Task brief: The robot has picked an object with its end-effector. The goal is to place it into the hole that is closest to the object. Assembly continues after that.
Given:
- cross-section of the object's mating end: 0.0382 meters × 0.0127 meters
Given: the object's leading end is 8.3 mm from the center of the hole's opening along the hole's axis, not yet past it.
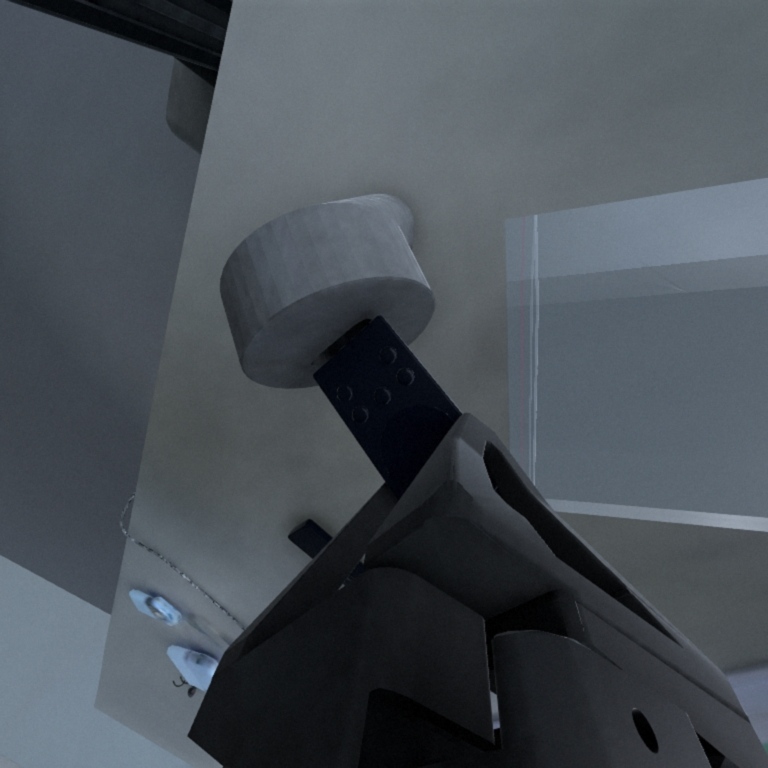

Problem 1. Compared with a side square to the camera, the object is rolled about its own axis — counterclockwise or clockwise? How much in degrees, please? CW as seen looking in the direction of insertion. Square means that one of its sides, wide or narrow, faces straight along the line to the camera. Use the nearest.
12.1° counterclockwise
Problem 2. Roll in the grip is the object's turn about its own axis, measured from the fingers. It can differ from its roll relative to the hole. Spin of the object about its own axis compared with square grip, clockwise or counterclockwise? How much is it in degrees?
18.5° clockwise
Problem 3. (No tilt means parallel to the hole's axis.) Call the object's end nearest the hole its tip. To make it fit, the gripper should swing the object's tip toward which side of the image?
Right
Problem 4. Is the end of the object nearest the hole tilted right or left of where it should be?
left
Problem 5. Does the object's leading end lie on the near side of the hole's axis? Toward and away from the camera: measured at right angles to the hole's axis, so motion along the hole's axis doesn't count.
Yes
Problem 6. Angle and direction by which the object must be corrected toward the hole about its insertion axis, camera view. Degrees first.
18.7° counterclockwise
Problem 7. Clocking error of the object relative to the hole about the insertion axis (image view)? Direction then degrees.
CW 18.7 deg
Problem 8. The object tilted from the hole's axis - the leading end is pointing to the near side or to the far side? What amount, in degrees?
0.6° to the far side
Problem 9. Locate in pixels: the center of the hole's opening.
[344, 344]
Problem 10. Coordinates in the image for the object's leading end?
[348, 346]
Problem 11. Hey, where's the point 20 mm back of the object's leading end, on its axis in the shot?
[376, 383]
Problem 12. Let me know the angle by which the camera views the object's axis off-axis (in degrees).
65.9
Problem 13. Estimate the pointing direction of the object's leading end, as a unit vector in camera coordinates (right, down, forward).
[-0.58, -0.76, 0.28]
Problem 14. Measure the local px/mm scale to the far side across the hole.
0.9
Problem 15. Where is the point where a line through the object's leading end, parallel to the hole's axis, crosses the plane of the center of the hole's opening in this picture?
[342, 330]
